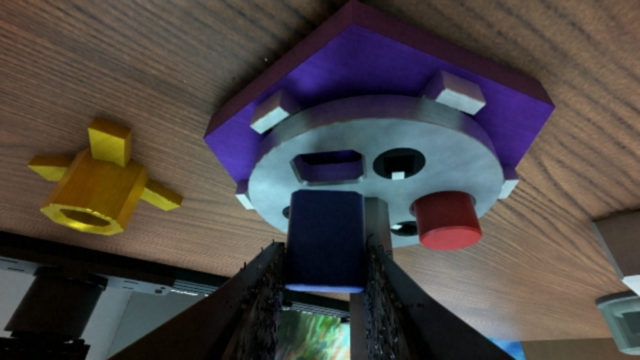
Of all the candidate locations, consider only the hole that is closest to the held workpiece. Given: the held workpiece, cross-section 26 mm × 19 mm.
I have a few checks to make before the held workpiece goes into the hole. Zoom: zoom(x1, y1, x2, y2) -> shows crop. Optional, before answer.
zoom(180, 80, 430, 330)
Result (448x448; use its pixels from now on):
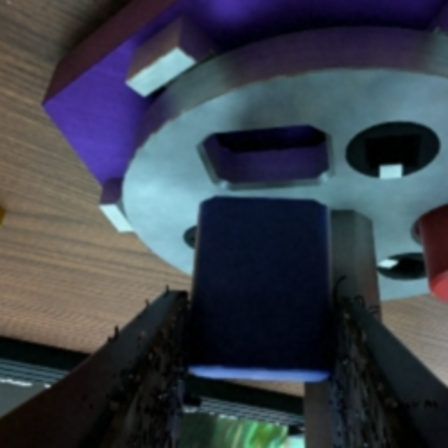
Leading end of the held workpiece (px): [263, 213]
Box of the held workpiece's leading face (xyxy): [197, 192, 331, 230]

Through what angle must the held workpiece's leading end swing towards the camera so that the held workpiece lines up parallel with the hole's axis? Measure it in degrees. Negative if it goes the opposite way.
-9

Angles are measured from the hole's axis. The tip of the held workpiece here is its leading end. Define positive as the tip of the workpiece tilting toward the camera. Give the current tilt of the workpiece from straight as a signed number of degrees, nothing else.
9
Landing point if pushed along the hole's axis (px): [265, 160]
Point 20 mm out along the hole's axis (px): [264, 239]
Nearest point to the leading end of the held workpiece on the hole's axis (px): [265, 214]
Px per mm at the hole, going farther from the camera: 2.6
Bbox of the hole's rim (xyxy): [199, 126, 332, 189]

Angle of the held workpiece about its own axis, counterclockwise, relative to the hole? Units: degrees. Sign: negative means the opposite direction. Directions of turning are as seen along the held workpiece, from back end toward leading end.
-11
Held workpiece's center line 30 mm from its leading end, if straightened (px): [257, 359]
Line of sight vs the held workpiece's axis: 68 degrees
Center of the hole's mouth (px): [267, 161]
